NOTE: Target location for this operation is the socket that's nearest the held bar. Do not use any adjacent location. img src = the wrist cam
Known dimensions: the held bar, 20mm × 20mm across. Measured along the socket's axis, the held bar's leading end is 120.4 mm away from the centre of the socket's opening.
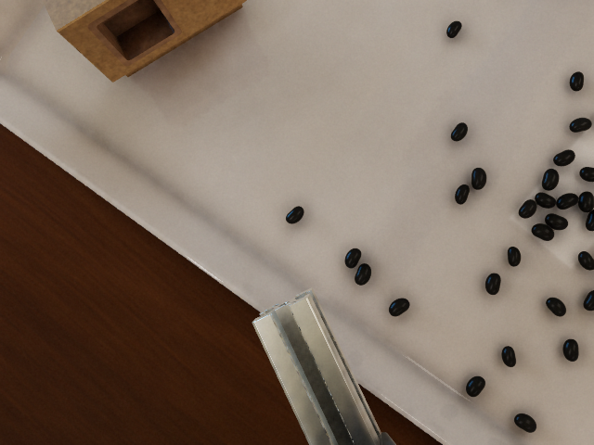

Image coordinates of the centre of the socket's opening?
[137, 29]
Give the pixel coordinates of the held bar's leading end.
[283, 304]
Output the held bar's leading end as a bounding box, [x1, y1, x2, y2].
[251, 287, 312, 323]
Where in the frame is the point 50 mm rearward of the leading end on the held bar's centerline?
[348, 441]
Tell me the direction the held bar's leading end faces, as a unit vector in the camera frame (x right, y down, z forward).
[-0.43, -0.90, 0.03]
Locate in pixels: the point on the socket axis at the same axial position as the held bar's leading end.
[281, 301]
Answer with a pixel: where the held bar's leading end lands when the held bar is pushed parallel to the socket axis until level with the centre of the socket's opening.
[145, 42]
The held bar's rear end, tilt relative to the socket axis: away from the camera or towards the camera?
Away
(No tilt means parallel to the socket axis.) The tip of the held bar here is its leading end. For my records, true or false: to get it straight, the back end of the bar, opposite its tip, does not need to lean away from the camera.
True
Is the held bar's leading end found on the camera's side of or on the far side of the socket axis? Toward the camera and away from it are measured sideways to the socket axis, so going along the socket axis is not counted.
Far side
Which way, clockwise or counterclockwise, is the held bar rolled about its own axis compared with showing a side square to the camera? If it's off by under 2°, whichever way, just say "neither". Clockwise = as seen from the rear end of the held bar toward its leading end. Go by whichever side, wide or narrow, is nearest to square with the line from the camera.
Counterclockwise
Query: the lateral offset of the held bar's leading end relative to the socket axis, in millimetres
7.7 mm
